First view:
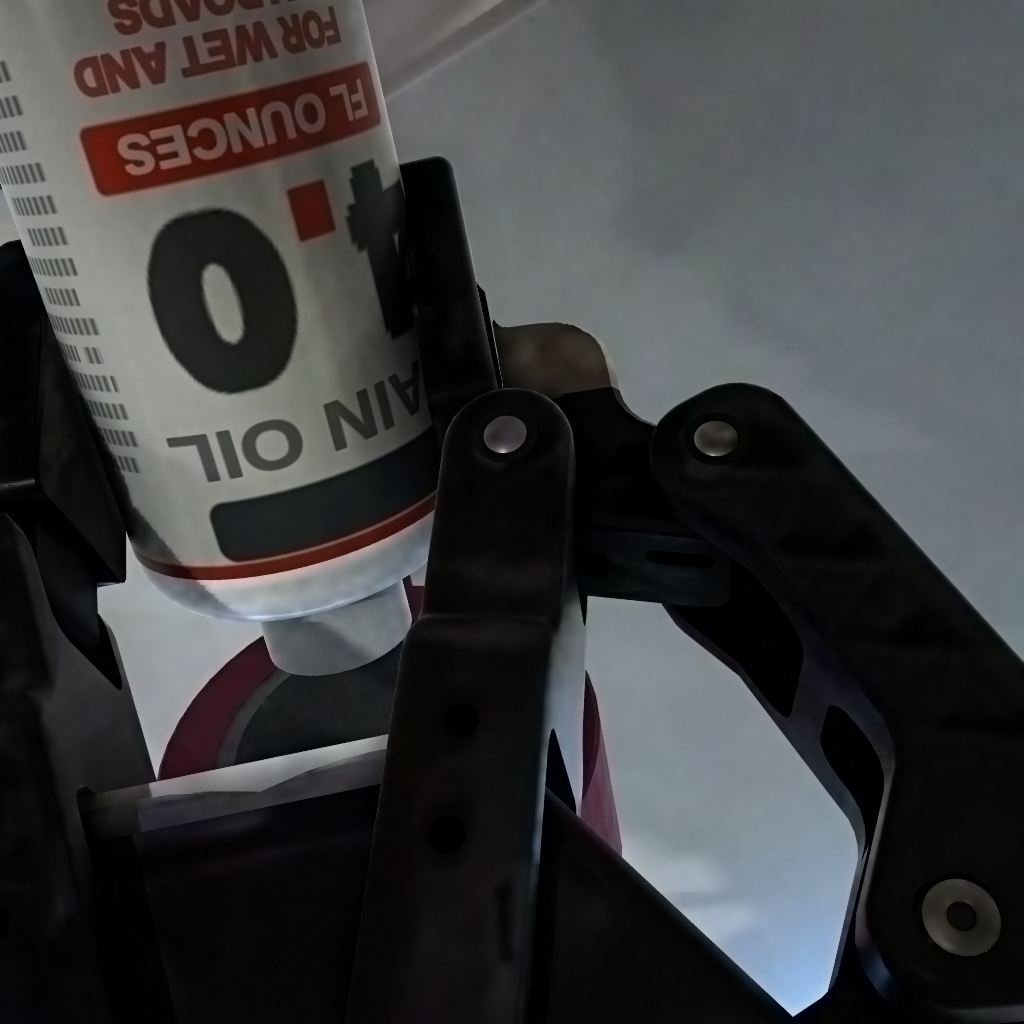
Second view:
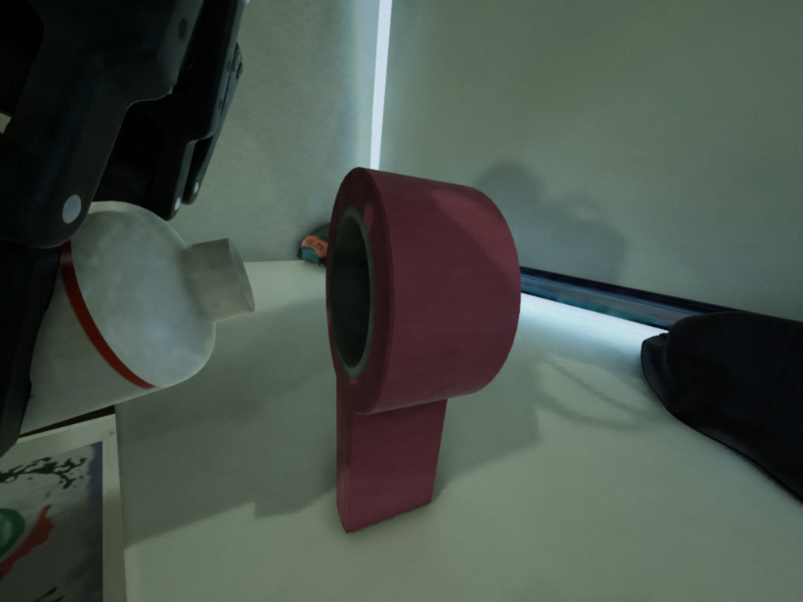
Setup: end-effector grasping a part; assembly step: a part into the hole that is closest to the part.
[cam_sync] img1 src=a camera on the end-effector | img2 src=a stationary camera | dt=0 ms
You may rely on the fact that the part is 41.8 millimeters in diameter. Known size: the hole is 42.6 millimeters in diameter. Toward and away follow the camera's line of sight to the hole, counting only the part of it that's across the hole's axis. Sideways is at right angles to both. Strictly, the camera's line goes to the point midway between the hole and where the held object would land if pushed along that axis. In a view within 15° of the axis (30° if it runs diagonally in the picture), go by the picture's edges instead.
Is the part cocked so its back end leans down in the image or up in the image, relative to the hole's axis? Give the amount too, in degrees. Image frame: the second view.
Down, 15°

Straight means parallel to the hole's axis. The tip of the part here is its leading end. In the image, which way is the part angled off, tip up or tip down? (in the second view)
Tip up

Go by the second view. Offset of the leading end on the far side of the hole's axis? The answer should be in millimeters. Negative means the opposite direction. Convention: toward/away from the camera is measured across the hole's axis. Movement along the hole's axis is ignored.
0.5

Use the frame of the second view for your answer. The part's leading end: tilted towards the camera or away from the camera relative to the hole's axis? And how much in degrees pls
Towards, 4°

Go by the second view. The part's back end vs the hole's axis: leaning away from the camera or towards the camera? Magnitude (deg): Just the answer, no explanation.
Away, 4°

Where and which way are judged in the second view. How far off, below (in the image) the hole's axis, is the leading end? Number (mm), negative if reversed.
-4.6

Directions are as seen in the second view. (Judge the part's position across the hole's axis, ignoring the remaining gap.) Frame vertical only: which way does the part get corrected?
Toward the bottom
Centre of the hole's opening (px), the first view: (374, 740)
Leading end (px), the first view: (341, 636)
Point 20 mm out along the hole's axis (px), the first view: (340, 647)
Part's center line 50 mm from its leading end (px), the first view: (233, 263)
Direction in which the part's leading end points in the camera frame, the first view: [0.19, 0.89, 0.40]
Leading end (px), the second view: (242, 275)
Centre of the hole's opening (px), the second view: (346, 292)
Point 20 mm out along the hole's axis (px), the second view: (270, 293)
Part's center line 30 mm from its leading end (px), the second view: (92, 309)
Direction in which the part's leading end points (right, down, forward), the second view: [0.90, -0.28, 0.33]
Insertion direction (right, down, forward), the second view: [0.91, -0.02, 0.42]
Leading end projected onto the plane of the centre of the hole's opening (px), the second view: (345, 276)
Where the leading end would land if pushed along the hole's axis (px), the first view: (386, 761)
